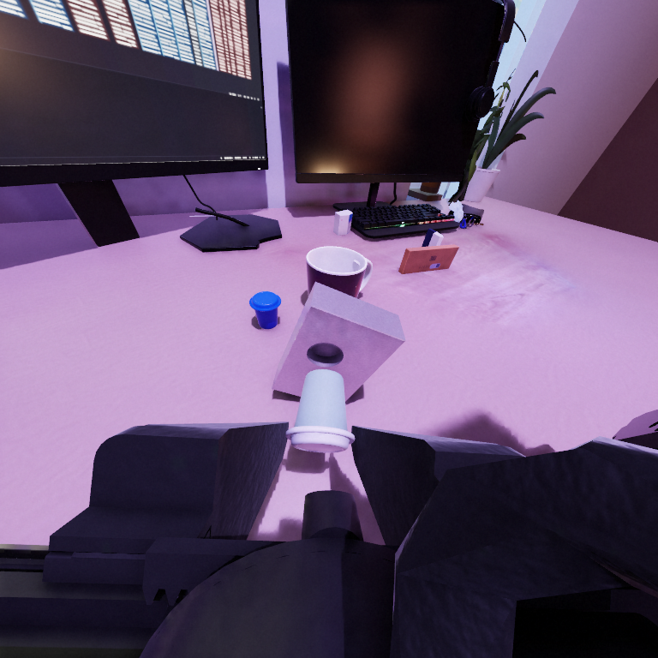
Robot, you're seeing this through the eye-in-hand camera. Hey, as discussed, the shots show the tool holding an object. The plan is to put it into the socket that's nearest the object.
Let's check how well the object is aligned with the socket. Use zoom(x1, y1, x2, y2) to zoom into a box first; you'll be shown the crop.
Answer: zoom(250, 310, 430, 490)
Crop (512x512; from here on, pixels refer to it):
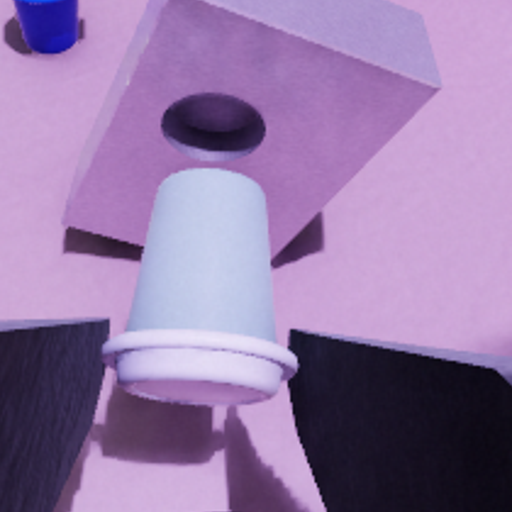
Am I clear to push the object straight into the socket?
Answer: No. Tilt the object's rear end 10° toward the viewer, pivoting on its leading end. Shift the object 1 mm to the left and 4 mm away from the viewer. Then slide it straight in.
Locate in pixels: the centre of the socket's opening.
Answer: (213, 129)
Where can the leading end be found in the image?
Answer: (211, 190)
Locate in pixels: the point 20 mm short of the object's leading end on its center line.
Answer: (205, 277)
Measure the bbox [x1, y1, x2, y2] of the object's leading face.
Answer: [158, 165, 264, 211]
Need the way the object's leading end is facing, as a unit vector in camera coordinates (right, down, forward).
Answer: [0.05, -0.79, 0.61]
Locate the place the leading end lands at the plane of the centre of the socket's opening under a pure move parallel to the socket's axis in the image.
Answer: (217, 118)
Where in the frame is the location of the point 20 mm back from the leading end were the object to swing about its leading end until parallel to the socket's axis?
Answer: (205, 271)
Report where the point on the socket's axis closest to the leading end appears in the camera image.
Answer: (207, 201)
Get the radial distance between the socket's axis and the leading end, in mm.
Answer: 5 mm
